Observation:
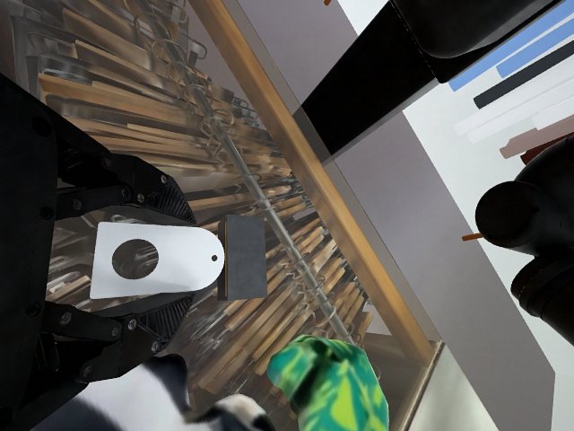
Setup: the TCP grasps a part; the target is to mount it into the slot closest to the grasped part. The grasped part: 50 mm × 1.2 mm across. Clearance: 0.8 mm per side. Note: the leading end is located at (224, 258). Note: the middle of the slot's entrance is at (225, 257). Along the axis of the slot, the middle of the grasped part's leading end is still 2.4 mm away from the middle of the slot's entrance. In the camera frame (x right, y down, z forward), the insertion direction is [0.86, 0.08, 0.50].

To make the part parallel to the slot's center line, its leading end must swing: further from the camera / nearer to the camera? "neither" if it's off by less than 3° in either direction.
Nearer

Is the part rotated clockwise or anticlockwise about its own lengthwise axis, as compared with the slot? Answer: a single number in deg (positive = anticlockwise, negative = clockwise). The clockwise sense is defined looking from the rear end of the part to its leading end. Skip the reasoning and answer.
-7

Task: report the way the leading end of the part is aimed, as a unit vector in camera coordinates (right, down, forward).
[0.82, 0.09, 0.56]

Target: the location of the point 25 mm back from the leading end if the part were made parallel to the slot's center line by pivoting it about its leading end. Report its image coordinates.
(193, 258)

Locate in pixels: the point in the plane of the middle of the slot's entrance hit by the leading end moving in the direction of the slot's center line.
(227, 258)

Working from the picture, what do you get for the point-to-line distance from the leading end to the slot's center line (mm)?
3.4
